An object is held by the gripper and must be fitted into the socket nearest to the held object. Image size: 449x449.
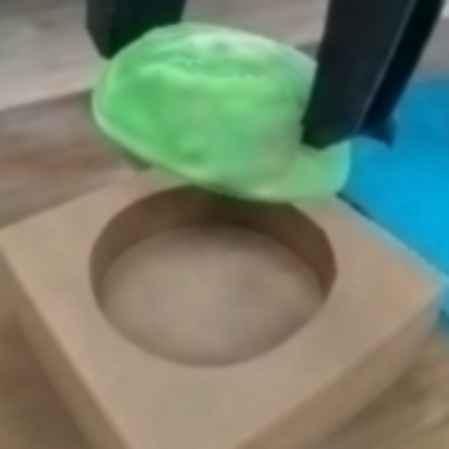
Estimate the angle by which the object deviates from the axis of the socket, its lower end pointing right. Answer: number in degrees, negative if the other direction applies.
-16
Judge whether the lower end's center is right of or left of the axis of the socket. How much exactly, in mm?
Right, 0.1 mm
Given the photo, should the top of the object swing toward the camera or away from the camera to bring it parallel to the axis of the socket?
Toward
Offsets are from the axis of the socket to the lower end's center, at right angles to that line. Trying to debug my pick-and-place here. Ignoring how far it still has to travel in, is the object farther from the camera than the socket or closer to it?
Farther
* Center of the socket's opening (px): [211, 259]
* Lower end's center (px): [216, 146]
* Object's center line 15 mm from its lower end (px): [235, 85]
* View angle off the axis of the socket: 46 deg
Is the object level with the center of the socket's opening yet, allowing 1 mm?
No
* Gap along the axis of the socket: 28.8 mm
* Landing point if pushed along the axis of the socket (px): [213, 237]
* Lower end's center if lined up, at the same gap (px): [215, 166]
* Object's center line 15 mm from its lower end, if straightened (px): [217, 89]
